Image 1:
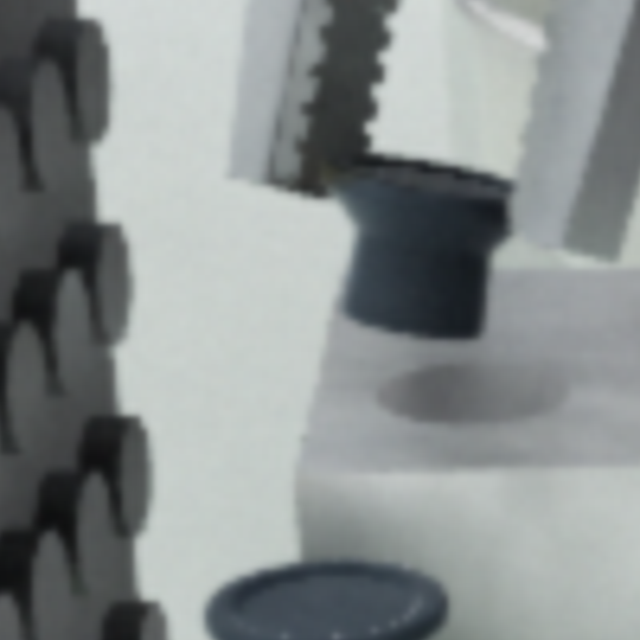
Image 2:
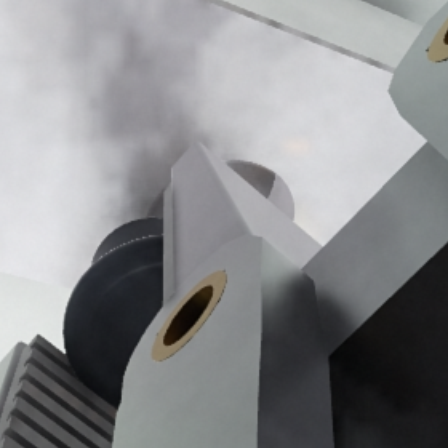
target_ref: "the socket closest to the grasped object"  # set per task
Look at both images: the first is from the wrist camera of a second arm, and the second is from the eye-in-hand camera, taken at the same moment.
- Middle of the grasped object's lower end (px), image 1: (411, 323)
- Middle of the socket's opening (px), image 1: (473, 392)
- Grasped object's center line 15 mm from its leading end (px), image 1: (431, 193)
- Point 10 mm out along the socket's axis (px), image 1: (468, 307)
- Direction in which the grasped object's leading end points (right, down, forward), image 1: [-0.20, 0.95, 0.25]
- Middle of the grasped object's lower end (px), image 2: (149, 270)
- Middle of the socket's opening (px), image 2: (219, 224)
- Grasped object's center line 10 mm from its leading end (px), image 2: (158, 306)
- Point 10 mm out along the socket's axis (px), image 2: (236, 270)
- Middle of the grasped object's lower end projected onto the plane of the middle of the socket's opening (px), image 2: (143, 246)
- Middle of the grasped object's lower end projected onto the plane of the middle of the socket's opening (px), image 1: (414, 368)
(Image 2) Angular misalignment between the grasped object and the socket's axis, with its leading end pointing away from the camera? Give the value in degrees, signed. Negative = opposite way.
14.2
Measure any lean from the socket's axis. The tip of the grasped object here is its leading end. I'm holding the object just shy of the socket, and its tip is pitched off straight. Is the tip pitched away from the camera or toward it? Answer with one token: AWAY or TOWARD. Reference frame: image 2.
AWAY
